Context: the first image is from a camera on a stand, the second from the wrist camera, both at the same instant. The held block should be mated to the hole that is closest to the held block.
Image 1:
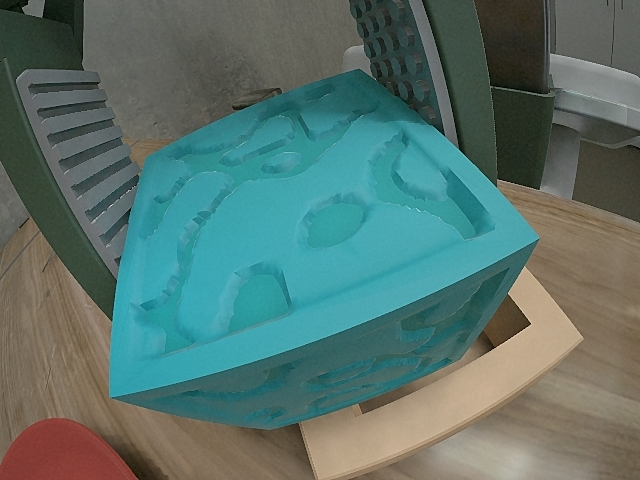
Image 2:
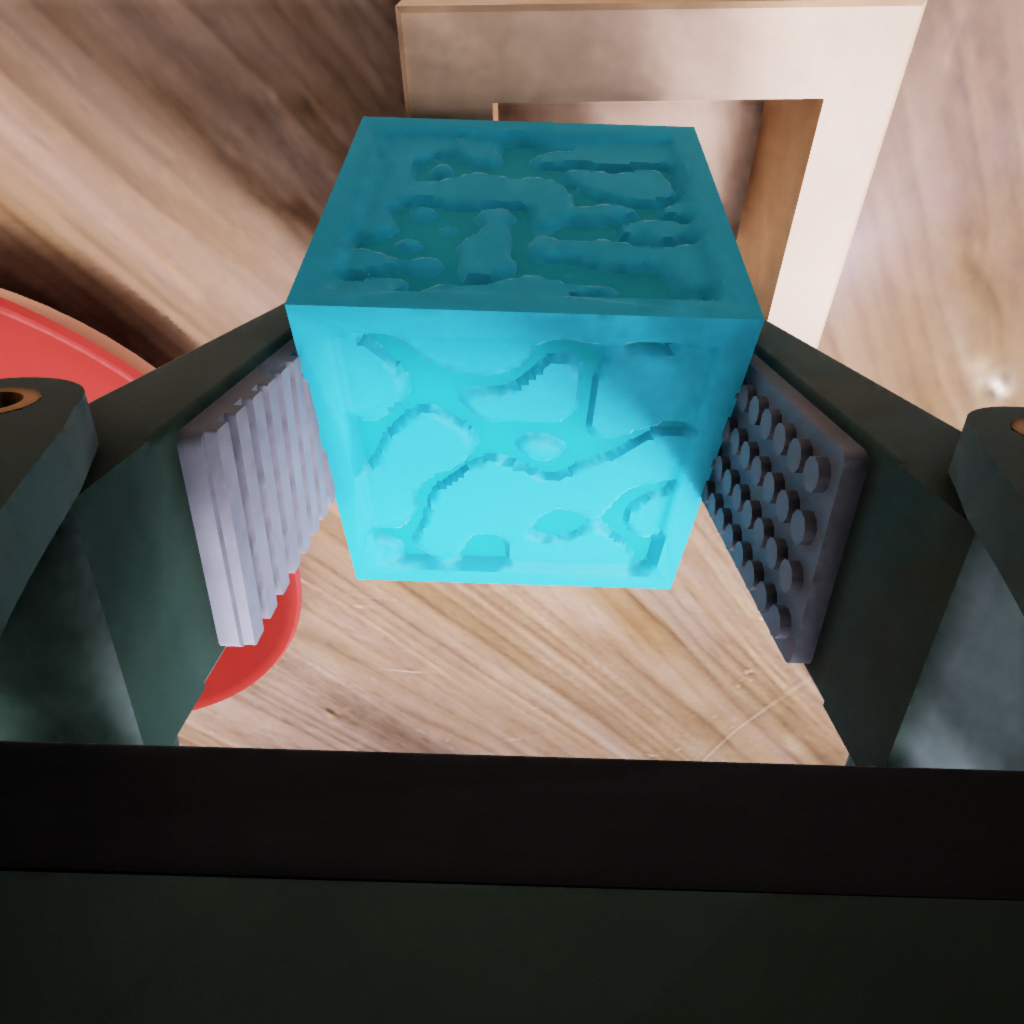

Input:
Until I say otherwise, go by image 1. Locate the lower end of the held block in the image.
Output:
[334, 314]
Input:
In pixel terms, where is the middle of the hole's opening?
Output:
[407, 296]
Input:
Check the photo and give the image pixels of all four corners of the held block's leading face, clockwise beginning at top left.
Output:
[239, 273], [382, 217], [460, 359], [270, 429]
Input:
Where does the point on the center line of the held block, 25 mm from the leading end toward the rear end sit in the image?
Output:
[309, 267]
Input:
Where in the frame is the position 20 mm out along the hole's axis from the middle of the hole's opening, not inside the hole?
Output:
[404, 251]
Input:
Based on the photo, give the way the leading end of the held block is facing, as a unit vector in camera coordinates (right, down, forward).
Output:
[0.24, 0.58, 0.78]
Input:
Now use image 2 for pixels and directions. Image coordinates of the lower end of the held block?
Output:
[523, 272]
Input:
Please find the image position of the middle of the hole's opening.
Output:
[639, 263]
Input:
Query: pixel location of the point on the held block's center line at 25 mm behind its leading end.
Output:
[520, 359]
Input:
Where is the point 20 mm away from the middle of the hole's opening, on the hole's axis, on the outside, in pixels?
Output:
[654, 312]
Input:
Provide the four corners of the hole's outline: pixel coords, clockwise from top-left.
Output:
[492, 102], [823, 98], [750, 385], [500, 386]
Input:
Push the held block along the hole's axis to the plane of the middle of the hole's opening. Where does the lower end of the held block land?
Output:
[523, 259]
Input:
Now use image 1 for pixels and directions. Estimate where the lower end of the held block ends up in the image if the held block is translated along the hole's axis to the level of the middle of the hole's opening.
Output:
[338, 323]
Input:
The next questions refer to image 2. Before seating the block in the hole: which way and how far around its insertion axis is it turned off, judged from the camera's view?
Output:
clockwise 2°
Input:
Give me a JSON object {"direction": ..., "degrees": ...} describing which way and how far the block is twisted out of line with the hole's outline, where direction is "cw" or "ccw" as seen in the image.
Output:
{"direction": "cw", "degrees": 2}
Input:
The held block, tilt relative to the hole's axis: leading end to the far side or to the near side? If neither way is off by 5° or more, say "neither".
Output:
near side
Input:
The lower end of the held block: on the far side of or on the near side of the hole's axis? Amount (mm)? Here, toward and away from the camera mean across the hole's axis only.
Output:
near side, 5.3 mm
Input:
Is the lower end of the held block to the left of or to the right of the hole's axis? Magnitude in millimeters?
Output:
left, 20.8 mm
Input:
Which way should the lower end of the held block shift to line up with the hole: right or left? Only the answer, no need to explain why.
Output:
right
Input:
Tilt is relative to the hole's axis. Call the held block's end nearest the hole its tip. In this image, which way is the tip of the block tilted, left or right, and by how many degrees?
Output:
Right, 2 degrees
